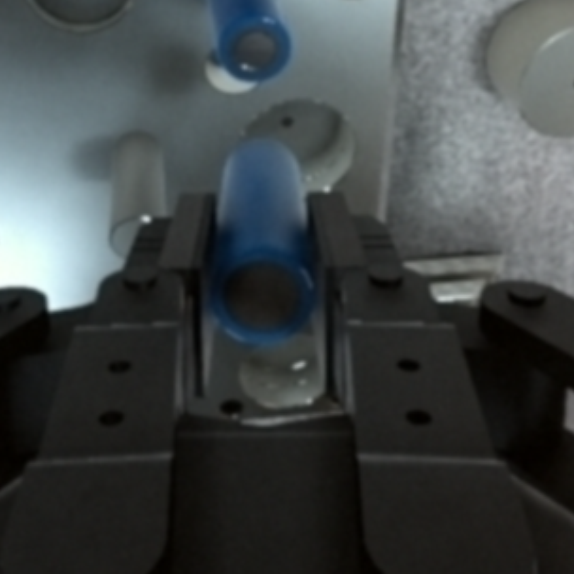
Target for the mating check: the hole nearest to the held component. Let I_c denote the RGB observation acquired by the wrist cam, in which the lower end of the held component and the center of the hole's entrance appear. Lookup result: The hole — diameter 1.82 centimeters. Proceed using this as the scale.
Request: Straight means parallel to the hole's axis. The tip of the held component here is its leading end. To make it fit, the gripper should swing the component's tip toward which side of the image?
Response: Left
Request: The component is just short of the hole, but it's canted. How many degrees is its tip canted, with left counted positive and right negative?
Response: -4.3°
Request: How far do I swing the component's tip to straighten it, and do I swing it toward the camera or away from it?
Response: 17.4°, toward the camera
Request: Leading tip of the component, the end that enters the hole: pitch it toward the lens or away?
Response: Toward the lens
